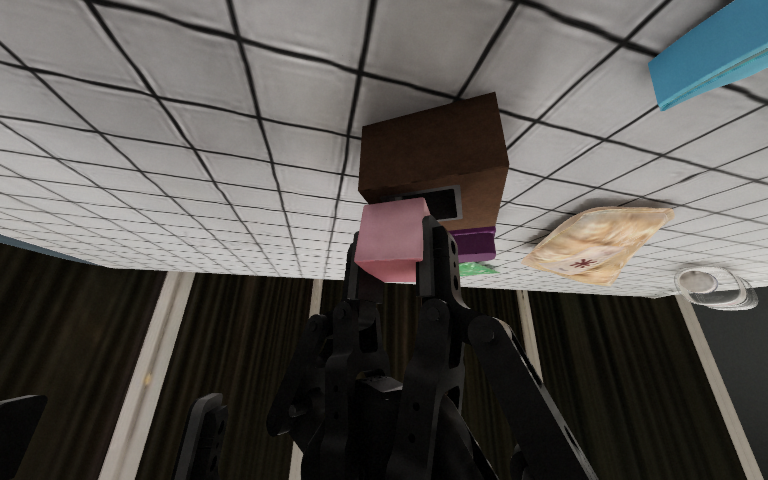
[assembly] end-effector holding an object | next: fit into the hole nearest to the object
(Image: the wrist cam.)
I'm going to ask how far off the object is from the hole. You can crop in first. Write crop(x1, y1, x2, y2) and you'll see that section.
crop(330, 140, 510, 320)
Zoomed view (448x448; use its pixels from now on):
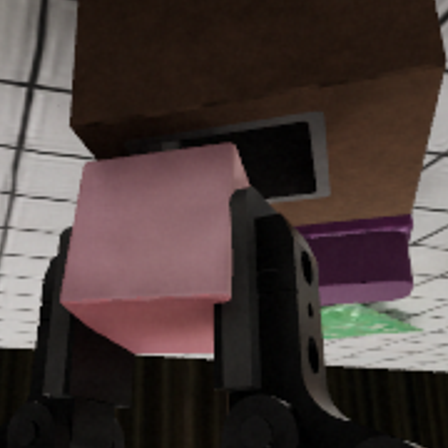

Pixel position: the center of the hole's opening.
[234, 171]

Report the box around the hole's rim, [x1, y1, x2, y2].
[139, 120, 317, 209]

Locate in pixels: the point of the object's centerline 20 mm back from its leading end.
[170, 273]

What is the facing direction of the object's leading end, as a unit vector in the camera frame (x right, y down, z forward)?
[0.11, -0.89, 0.45]

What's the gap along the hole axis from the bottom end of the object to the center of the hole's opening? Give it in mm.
4.3 mm

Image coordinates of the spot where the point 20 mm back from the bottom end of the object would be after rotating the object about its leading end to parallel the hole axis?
[178, 277]

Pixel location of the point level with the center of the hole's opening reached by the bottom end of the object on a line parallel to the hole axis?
[177, 175]

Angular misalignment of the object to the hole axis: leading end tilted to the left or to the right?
Right

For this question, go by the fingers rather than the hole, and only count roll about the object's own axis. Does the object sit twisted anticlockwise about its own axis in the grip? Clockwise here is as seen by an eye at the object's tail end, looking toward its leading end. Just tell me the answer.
No

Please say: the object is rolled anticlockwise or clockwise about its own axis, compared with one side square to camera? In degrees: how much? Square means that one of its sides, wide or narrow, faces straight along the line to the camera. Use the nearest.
20 degrees anticlockwise

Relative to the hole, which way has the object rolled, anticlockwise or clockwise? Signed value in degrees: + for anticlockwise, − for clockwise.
3

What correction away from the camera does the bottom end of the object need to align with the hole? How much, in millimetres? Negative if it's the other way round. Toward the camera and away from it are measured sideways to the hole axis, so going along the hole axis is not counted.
-0.8

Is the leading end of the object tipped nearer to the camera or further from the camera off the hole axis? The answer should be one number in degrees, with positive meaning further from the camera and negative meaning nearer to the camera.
7

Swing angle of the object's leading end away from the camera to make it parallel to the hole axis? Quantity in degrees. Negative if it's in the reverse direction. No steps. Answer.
-7

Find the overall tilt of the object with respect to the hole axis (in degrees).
8
